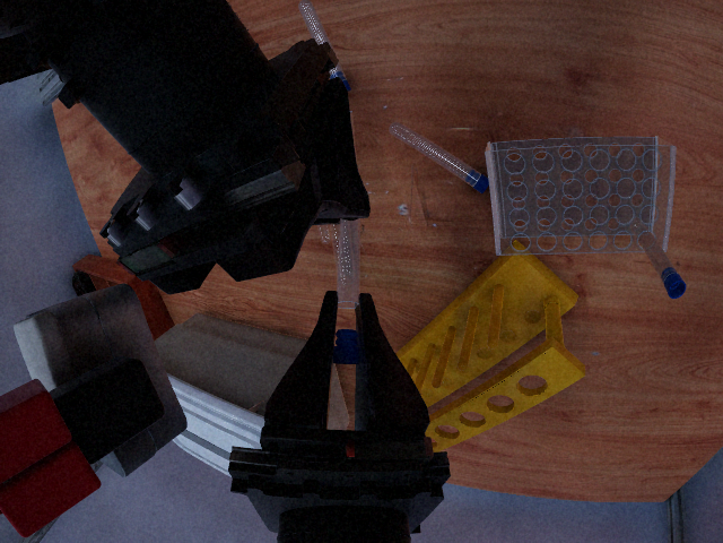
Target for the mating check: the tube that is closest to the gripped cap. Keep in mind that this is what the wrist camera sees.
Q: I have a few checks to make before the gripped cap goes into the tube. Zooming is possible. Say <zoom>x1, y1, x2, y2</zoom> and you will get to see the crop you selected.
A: <zoom>280, 270, 400, 390</zoom>
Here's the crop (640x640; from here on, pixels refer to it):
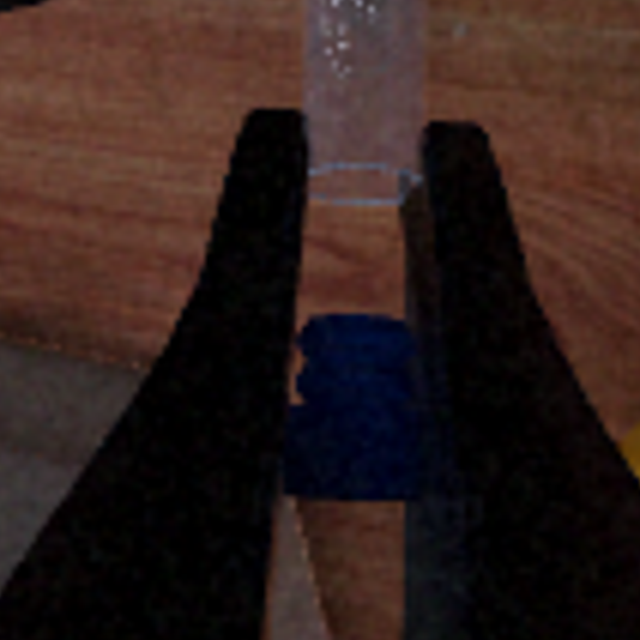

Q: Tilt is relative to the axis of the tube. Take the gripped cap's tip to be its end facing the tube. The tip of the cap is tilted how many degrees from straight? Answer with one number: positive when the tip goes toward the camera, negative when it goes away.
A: +6°

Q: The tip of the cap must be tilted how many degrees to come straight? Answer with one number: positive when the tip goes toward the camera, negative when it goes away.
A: -6°

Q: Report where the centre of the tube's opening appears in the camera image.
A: [361, 186]

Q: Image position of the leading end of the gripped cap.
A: [356, 320]

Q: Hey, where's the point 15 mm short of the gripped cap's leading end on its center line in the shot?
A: [351, 480]

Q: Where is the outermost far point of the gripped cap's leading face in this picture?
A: [356, 327]

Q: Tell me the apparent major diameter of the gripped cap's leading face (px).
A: 116 px

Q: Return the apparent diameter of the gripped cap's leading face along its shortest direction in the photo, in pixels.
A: 15 px

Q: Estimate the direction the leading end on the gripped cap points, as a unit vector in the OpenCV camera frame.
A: [0.02, -0.96, 0.29]

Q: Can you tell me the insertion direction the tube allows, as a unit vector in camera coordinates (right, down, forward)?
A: [0.01, -0.92, 0.39]

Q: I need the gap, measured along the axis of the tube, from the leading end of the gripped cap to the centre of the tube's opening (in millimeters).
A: 13 mm

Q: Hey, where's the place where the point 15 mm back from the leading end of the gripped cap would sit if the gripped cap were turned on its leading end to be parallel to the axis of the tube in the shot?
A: [353, 478]

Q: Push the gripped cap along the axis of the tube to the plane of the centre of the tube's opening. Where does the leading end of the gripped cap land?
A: [359, 191]
